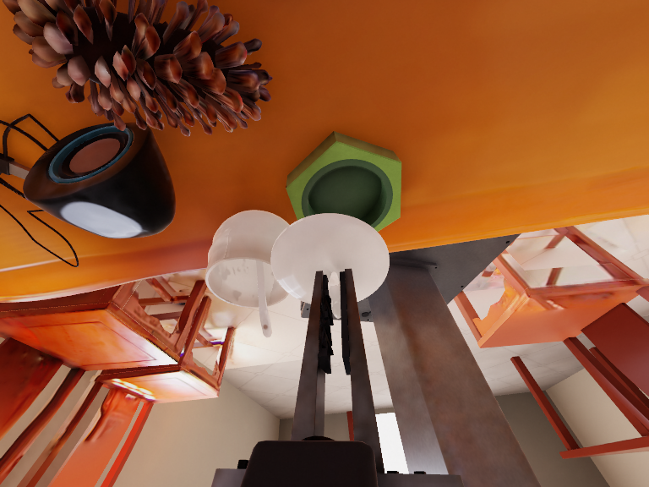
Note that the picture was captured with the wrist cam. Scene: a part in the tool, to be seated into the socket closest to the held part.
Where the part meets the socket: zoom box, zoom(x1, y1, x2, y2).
zoom(170, 100, 470, 400)
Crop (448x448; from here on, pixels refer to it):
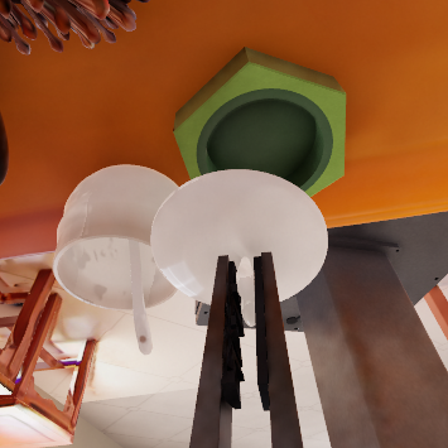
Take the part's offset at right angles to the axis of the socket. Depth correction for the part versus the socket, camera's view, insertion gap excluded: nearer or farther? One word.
farther
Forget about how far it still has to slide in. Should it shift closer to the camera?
No
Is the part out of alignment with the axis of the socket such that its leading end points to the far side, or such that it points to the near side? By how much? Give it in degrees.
9 degrees to the far side
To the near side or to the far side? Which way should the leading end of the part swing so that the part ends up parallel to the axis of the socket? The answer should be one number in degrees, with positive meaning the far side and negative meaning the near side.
-9
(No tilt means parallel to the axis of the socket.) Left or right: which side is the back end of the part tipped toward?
Left
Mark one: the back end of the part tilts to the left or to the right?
left
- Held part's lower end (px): [238, 246]
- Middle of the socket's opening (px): [264, 155]
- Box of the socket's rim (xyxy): [205, 98, 323, 200]
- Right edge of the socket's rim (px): [323, 144]
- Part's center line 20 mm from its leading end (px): [237, 279]
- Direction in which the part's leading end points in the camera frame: [0.03, -0.57, 0.82]
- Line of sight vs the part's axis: 40 degrees
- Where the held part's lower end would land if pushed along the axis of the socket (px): [228, 142]
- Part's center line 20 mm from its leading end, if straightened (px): [242, 284]
